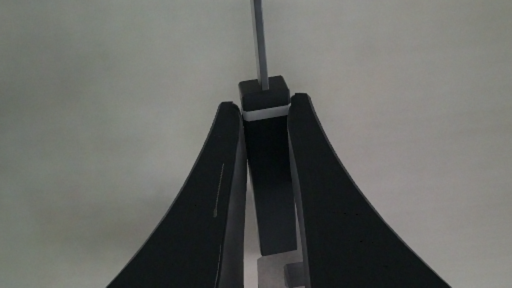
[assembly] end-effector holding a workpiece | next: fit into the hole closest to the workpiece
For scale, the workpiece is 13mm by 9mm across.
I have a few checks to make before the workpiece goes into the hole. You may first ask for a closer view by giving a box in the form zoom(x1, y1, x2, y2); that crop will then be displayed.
zoom(210, 138, 360, 288)
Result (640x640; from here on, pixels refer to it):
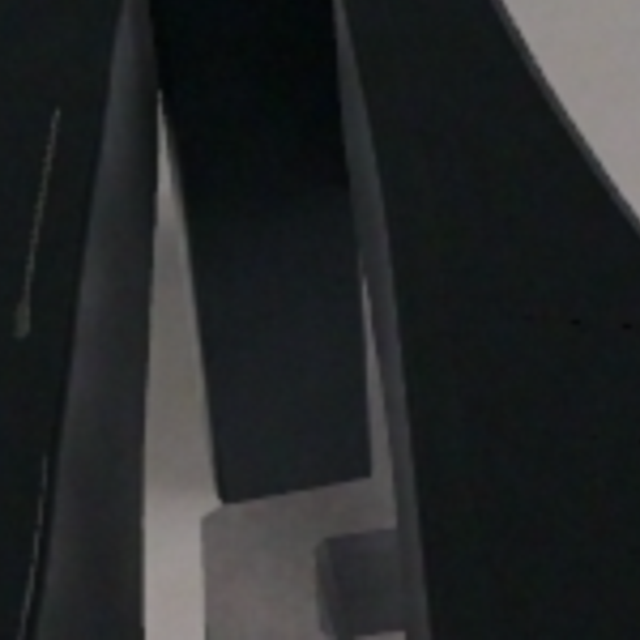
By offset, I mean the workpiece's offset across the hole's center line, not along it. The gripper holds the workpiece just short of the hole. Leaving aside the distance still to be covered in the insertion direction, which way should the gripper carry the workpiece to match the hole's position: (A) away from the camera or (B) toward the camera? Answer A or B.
B
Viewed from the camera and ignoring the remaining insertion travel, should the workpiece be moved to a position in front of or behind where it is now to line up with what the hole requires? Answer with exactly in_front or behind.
in_front
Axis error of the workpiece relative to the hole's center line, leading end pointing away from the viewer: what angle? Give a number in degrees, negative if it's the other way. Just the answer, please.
1
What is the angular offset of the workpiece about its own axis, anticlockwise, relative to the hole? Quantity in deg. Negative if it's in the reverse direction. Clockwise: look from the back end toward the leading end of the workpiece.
8
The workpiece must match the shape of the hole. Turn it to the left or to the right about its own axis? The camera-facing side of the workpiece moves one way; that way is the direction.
Left
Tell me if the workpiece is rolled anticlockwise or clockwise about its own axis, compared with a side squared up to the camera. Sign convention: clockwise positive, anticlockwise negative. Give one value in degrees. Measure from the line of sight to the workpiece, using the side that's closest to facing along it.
-8
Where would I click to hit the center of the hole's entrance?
(401, 577)
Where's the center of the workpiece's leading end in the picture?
(288, 457)
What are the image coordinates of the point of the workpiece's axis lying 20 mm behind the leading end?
(272, 281)
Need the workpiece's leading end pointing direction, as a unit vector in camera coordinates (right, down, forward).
[0.09, 0.81, 0.58]
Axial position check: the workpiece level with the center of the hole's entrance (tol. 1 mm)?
No
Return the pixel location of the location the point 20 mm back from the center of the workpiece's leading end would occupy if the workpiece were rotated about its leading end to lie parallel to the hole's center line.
(242, 282)
